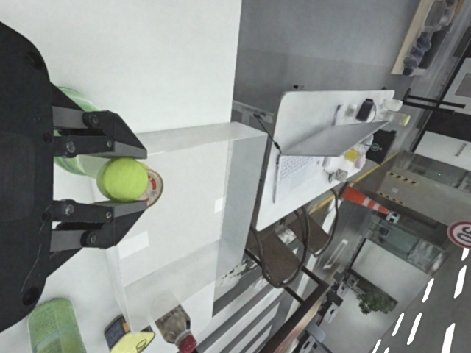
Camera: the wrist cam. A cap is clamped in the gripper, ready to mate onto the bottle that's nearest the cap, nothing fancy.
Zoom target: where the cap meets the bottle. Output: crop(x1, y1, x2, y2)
crop(60, 130, 170, 240)
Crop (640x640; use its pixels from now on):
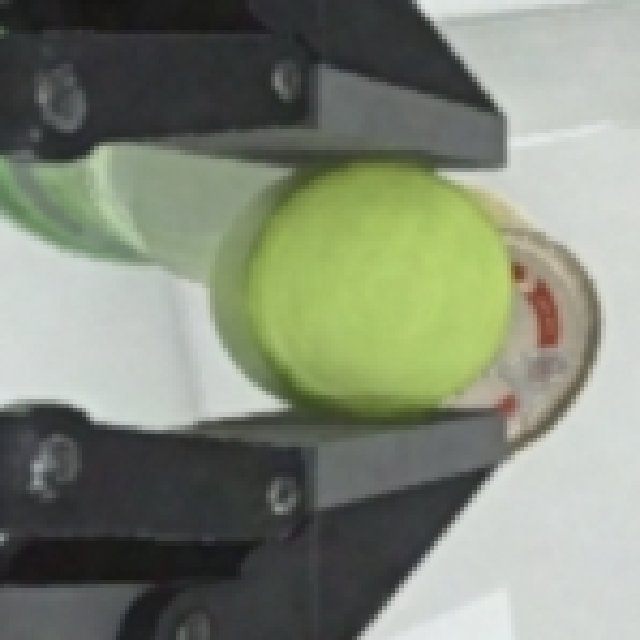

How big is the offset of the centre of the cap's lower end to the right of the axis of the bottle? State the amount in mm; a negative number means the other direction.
+3
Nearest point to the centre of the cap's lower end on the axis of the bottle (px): [318, 291]

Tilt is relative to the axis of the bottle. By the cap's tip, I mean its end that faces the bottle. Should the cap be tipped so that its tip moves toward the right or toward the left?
Its tip should move toward the right.
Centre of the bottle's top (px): [248, 201]
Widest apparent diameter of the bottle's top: 226 px
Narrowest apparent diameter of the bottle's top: 181 px
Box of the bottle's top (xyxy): [130, 107, 353, 290]
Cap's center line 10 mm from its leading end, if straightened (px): [382, 327]

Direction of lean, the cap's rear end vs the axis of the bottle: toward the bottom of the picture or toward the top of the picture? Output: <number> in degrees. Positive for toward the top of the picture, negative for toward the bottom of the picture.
+23.6
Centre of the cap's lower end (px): [351, 289]
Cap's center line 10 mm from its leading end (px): [385, 289]
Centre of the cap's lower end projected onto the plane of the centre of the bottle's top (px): [278, 200]
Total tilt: 26.0°
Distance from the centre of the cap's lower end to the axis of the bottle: 4 mm
